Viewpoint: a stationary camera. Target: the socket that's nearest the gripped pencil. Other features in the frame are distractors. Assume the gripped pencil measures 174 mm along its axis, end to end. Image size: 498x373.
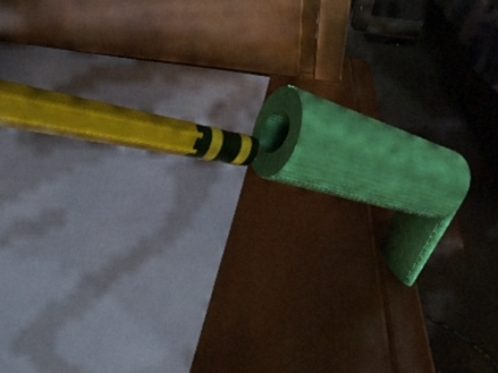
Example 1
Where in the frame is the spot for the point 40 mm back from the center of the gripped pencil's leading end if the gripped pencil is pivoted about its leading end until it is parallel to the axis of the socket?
(32, 89)

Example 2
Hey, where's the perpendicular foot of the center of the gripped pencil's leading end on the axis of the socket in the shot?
(265, 129)

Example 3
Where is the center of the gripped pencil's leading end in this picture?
(252, 151)

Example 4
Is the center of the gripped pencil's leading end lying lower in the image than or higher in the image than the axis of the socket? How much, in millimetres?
lower, 5 mm

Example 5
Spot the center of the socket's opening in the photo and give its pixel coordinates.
(273, 132)

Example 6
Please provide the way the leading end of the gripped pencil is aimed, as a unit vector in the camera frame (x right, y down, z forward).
[0.80, 0.04, 0.60]

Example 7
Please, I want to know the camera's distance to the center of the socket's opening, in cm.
8.2 cm

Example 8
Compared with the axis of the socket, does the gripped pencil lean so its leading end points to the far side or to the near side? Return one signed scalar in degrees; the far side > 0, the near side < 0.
7

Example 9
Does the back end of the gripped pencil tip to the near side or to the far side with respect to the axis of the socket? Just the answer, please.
near side

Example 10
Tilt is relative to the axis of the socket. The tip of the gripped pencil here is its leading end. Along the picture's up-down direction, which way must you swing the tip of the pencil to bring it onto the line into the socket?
Downward

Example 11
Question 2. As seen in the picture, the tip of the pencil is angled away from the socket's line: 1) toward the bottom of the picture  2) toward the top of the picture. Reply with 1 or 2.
2

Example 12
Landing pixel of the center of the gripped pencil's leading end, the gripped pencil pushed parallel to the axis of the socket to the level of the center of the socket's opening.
(261, 153)

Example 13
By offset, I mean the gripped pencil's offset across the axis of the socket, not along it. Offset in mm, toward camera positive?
-3 mm

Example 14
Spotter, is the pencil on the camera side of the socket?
No

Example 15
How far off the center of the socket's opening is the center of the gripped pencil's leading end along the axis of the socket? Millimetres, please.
2 mm

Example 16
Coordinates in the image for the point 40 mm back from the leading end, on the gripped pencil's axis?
(31, 108)
